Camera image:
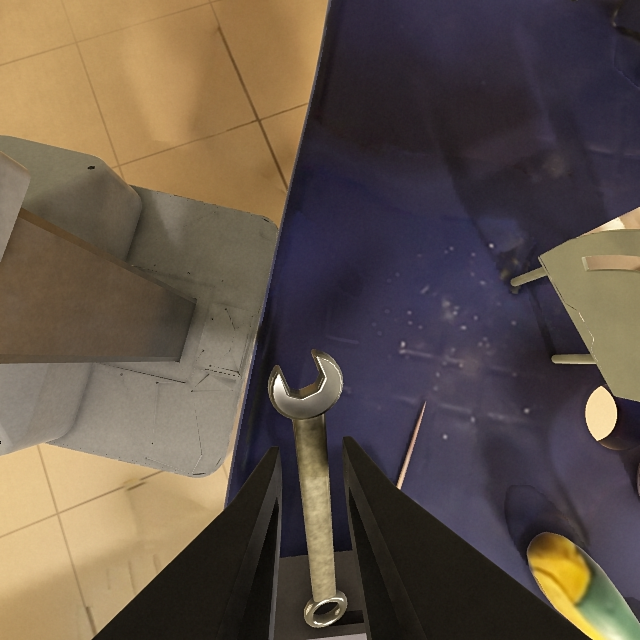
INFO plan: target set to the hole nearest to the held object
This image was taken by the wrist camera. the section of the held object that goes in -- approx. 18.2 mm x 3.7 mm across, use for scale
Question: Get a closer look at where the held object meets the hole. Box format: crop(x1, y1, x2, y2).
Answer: crop(230, 450, 420, 640)
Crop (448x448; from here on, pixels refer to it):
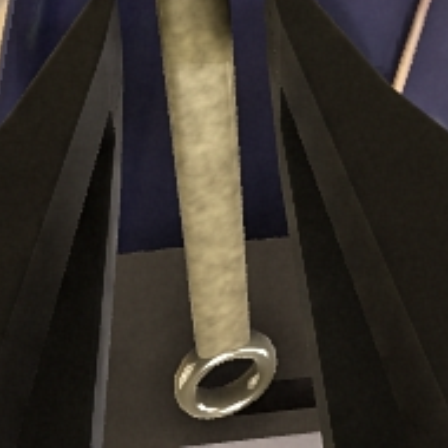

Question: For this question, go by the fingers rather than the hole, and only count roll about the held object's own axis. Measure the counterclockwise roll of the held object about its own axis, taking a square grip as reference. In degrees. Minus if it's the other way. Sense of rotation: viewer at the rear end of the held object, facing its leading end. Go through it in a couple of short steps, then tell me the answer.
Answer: Across its leading end, its midline runs from (201, 416) to (255, 396)
Square in the fingers, that would run from (200, 409) to (257, 403)
So it's rolled about 13° counterclockwise
So: 13

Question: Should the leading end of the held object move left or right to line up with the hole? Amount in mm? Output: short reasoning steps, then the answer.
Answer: Leading end at (228, 406), hole at (278, 395)
Gap along the axis ≈ 2.3 mm
Pushed straight in, it lands at (229, 414)
Its miss has a component of 50.4 px left
Scale that way ≈ 5.61 px/mm
Offset = 50.4 / 5.61 = 9.0 mm
So: right, 9.0 mm

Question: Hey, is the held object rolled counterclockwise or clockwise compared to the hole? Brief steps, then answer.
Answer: Across its leading end, its midline runs from (201, 416) to (255, 396)
Matched to the hole, that would run from (200, 408) to (257, 403)
So it's rolled about 13° counterclockwise
So: counterclockwise

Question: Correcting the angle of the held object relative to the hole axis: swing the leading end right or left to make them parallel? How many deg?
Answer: right, 1°

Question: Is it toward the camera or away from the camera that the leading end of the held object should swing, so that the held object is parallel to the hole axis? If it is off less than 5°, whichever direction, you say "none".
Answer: none

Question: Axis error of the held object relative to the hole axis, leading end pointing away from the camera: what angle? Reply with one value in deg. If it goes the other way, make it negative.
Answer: 1

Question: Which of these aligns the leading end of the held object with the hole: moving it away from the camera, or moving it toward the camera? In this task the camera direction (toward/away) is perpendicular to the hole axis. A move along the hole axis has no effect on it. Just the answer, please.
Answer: away

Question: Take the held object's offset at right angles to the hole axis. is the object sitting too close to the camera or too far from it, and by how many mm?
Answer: too close to the camera, 1.9 mm

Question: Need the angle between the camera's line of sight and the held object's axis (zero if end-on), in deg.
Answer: 27°

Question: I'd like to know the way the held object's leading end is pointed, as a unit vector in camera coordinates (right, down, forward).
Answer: [0.06, 0.94, 0.34]
